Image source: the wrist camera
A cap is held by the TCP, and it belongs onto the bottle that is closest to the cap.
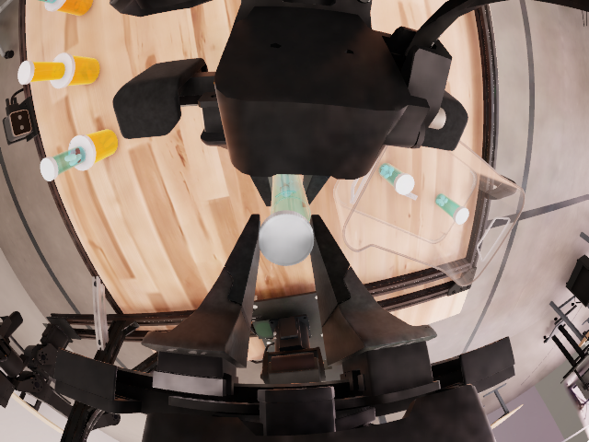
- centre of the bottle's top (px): (290, 215)
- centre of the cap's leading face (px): (285, 236)
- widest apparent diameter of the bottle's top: 41 px
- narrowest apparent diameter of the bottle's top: 36 px
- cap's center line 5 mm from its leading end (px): (286, 239)
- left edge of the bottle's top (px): (270, 217)
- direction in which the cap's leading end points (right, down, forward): [-0.06, -0.29, 0.96]
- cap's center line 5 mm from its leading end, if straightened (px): (286, 241)
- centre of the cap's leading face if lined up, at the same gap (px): (293, 235)
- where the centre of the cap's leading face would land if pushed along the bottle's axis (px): (284, 216)
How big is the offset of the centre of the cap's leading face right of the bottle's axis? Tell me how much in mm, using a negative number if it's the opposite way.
-4
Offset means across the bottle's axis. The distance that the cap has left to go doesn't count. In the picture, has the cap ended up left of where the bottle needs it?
Yes
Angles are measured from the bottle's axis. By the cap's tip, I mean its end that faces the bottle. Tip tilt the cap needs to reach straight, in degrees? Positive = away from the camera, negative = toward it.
-10°
